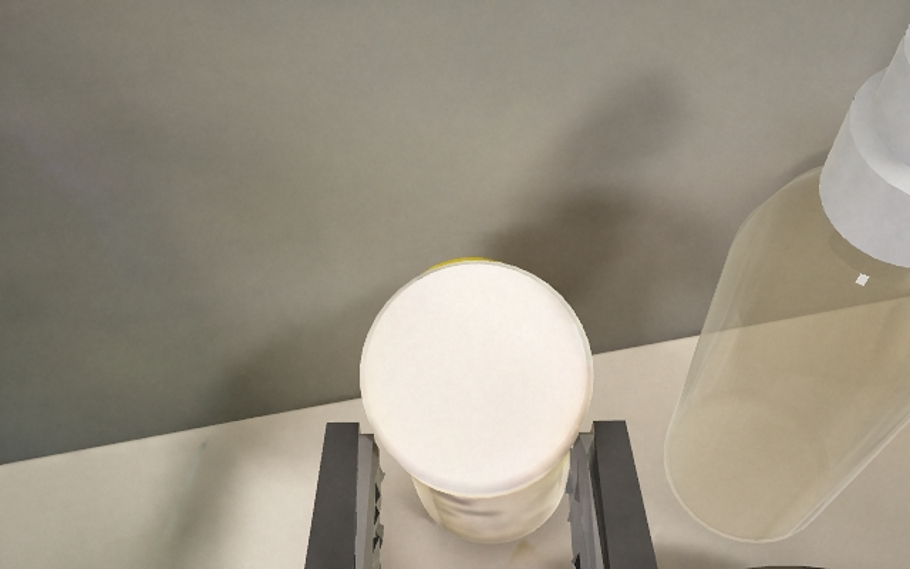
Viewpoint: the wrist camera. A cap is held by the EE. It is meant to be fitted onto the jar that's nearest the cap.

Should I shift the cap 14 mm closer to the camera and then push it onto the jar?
No. That move goes the wrong way. Swing the cap's upper end 13° farther from the camera, pivoting on its bottom. Shift the cap 14 mm farther from the camera. Then slide it straight on.
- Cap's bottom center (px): (478, 387)
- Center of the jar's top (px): (469, 327)
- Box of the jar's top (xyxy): [390, 257, 551, 402]
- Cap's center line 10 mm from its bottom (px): (476, 375)
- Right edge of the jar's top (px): (550, 315)
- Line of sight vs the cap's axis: 10°
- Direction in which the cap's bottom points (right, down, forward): [0.05, 0.27, 0.96]
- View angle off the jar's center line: 27°
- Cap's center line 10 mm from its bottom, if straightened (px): (474, 358)
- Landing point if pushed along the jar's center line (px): (481, 407)
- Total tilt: 13°
